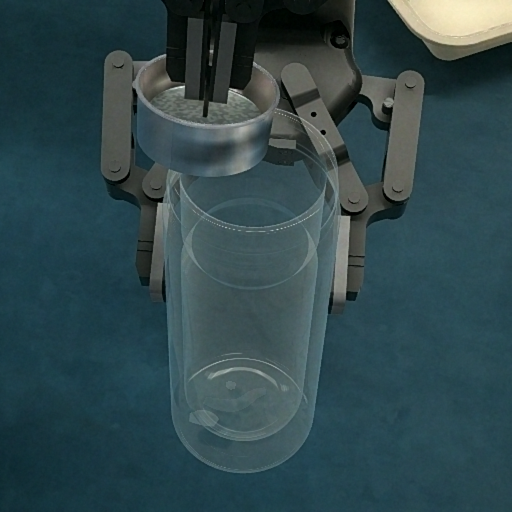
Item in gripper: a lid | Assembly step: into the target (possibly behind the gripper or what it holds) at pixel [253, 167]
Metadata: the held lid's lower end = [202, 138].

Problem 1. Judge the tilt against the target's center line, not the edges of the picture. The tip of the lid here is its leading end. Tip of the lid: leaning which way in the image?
Left
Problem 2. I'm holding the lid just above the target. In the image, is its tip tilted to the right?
No
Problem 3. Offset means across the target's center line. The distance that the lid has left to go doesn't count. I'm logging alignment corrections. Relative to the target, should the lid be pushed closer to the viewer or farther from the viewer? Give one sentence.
It should be pushed closer to the viewer.
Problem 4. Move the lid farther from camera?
No
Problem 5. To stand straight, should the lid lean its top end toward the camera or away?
toward
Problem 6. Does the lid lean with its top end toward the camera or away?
away
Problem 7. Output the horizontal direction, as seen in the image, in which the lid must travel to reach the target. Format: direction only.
right
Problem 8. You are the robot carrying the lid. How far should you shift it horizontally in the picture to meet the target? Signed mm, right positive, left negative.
+18.5 mm
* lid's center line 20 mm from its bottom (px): [207, 91]
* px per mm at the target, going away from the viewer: 2.1
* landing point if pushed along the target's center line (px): [202, 154]
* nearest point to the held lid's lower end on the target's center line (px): [254, 151]
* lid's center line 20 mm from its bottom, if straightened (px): [202, 99]
